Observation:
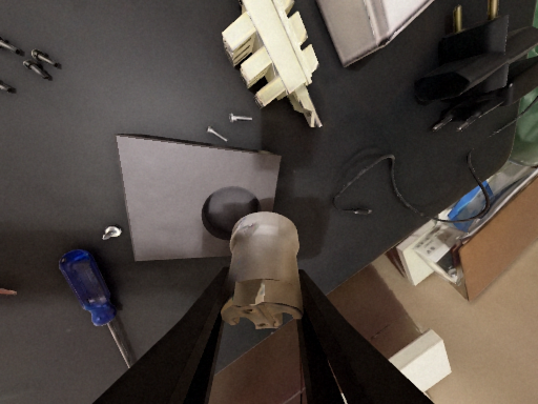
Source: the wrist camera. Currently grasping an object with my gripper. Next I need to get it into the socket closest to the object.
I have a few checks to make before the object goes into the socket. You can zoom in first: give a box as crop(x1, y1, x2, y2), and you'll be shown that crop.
crop(140, 150, 350, 360)
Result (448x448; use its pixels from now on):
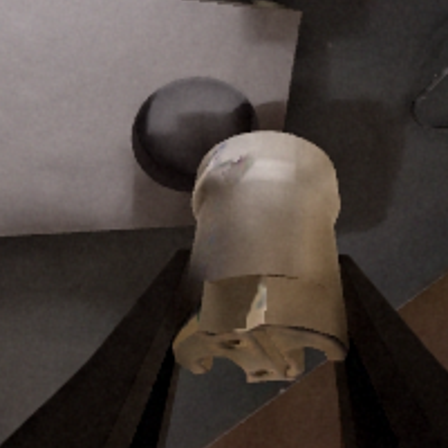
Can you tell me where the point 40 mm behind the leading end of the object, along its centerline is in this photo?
(263,333)
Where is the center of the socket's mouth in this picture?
(198,138)
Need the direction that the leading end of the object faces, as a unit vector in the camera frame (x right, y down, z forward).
[0.00, -0.62, 0.78]
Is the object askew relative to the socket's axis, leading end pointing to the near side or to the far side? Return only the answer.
near side
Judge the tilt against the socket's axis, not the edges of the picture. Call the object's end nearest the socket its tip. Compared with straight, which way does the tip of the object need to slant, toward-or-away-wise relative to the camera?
Away from the camera
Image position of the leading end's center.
(266,181)
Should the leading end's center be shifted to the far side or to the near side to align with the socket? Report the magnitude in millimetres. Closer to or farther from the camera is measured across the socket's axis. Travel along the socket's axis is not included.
near side, 10.1 mm
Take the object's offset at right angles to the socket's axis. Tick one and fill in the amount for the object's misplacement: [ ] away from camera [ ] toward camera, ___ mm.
Away from camera, 10.1 mm
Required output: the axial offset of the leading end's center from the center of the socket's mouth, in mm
20.4 mm
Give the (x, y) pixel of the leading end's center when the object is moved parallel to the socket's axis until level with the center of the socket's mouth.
(252,149)
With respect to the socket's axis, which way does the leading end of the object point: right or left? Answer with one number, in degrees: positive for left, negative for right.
-18
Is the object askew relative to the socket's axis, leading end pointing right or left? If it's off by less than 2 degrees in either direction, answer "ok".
right
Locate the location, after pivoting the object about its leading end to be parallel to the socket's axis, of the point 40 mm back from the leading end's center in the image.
(316,295)
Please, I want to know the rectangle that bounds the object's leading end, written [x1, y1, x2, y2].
[198, 128, 335, 221]
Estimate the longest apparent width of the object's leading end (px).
138 px
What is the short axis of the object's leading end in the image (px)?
93 px
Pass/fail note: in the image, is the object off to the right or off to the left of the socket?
Off to the right
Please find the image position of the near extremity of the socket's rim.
(178,79)
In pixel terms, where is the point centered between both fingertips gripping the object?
(263,268)
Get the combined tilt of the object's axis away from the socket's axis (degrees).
22 degrees
